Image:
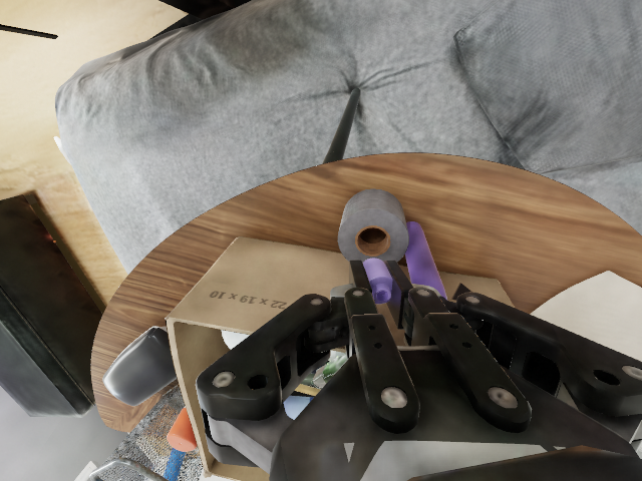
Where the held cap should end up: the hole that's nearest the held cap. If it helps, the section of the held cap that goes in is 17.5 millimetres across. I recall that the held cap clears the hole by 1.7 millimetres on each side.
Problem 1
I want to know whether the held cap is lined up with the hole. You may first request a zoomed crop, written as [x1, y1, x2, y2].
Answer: [310, 170, 440, 300]
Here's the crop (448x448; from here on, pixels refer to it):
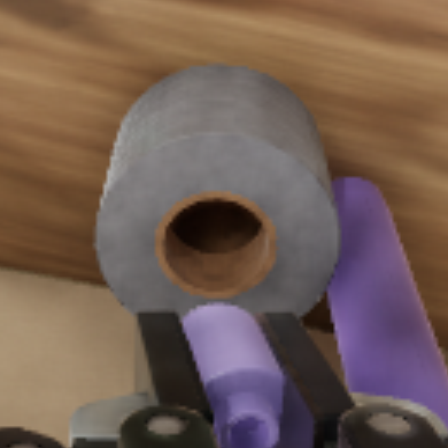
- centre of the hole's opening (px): [215, 246]
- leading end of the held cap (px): [215, 342]
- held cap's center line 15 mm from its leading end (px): [232, 394]
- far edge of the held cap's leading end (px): [214, 381]
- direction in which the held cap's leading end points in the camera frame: [-0.02, -0.44, 0.90]
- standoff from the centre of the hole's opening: 34.2 mm
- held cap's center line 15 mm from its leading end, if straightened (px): [214, 396]
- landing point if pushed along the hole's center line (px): [216, 246]

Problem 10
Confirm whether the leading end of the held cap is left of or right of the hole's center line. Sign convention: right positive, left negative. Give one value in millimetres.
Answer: 0.2

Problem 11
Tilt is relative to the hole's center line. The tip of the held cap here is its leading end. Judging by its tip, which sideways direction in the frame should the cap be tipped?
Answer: Right

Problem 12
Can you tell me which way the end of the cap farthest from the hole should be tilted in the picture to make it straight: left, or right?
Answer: Left
